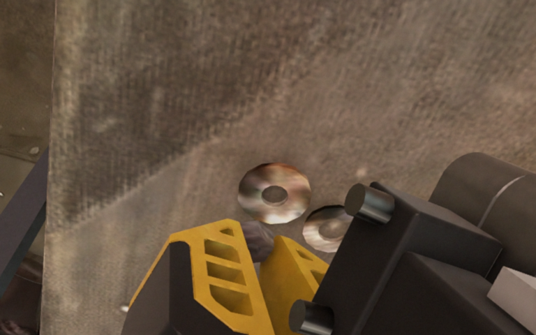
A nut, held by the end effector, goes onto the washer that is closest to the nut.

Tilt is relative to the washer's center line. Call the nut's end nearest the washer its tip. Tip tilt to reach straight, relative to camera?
6° away from the camera.

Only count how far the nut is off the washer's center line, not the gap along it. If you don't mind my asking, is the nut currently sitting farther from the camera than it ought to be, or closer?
farther

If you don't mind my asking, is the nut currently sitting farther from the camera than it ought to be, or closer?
farther

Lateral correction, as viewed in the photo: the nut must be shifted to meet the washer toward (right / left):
Right

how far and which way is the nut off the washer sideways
9.6 mm left

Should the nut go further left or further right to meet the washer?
right
